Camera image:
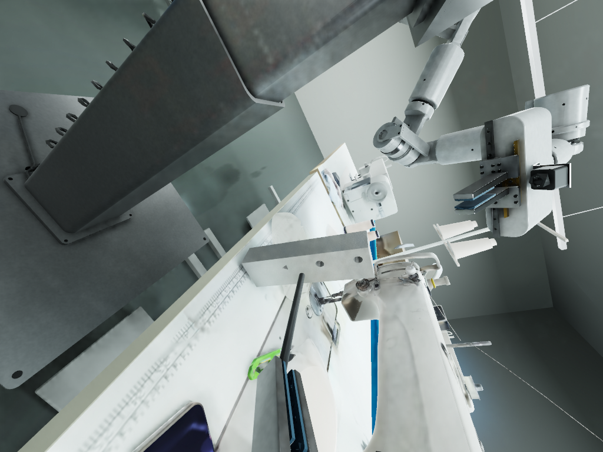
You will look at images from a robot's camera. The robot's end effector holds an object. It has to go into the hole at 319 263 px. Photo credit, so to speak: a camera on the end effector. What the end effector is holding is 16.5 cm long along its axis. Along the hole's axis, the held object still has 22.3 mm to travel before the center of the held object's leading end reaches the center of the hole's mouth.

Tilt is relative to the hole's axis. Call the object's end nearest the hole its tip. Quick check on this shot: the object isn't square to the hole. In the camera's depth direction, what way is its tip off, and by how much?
Away from the camera, 13.4°
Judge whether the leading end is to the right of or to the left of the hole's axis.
Left
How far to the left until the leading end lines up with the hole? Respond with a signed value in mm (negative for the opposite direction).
-19
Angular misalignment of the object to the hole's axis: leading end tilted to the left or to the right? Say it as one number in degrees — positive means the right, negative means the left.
-1.3
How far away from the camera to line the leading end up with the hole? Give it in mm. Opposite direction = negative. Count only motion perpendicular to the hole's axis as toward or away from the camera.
-3
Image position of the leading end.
[302, 275]
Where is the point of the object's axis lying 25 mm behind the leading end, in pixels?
[299, 288]
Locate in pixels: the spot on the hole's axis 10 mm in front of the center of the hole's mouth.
[318, 269]
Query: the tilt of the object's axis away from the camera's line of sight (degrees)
35.7°
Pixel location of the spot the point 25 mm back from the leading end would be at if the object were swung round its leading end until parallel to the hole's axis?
[298, 292]
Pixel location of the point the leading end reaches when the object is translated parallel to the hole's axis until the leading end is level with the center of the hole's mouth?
[305, 262]
